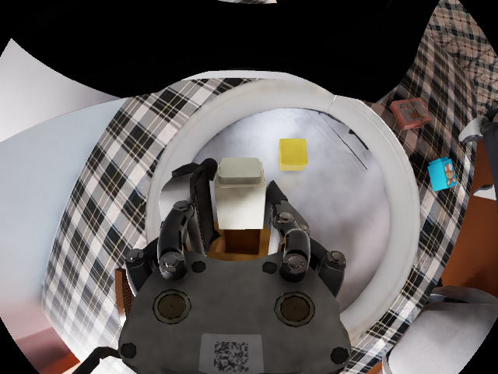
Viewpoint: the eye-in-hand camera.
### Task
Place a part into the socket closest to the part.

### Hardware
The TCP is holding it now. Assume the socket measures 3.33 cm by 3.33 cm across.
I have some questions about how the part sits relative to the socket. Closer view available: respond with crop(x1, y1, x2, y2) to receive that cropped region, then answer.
crop(150, 120, 320, 290)
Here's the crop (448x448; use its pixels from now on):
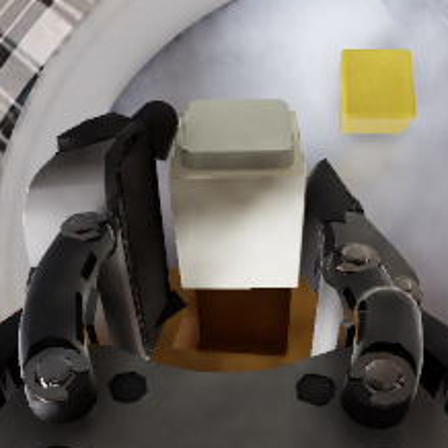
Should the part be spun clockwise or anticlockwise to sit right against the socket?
clockwise
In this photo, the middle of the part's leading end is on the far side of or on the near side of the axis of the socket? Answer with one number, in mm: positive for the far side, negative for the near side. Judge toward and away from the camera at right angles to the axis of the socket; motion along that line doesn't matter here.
-1
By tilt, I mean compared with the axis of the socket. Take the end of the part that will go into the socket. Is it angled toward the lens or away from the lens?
Away from the lens
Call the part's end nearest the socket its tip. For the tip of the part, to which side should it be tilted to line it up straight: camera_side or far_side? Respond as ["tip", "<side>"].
["tip", "camera_side"]
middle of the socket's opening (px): x=236, y=316
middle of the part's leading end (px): x=240, y=248
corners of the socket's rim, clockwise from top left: x=194, y=282, x=291, y=288, x=286, y=356, x=172, y=348
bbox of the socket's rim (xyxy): [172, 282, 291, 356]
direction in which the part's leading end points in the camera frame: [-0.01, 0.81, 0.58]
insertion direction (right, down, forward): [0.01, 0.91, 0.41]
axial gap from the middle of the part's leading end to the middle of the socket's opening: 26 mm
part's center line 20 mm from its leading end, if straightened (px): x=238, y=185
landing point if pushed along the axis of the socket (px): x=242, y=317
